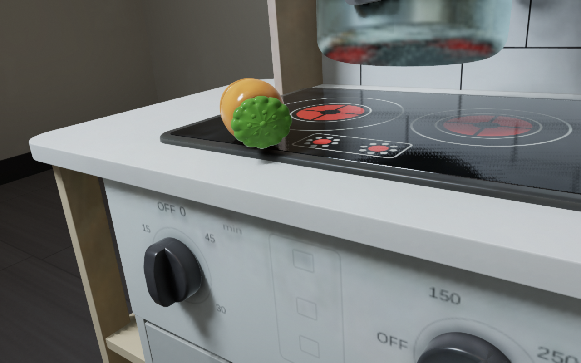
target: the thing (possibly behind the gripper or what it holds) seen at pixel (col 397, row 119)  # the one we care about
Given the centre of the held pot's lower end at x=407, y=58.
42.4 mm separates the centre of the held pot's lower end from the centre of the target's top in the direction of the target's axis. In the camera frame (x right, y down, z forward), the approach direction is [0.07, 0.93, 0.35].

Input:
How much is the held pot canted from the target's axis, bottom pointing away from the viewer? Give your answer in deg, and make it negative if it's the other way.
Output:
-14
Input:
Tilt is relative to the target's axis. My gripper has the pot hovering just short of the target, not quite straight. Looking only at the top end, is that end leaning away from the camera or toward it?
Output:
Away from the camera.
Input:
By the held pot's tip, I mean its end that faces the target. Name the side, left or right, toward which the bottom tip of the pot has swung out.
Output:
left
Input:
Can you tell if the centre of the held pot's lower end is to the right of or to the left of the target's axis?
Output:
right
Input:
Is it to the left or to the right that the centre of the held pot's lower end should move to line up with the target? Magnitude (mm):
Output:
left, 5.6 mm
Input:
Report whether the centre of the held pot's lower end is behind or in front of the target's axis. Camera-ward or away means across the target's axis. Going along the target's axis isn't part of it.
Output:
in front
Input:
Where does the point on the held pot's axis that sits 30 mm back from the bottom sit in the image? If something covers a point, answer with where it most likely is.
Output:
x=409, y=6
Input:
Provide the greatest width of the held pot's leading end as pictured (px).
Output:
170 px
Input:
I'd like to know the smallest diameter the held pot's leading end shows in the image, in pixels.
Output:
22 px
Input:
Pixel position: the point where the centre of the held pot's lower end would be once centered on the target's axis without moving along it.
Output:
x=398, y=54
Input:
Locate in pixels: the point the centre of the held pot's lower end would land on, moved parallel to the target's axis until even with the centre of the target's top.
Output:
x=406, y=126
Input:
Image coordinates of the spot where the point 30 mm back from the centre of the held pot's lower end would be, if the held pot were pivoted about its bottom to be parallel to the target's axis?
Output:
x=408, y=5
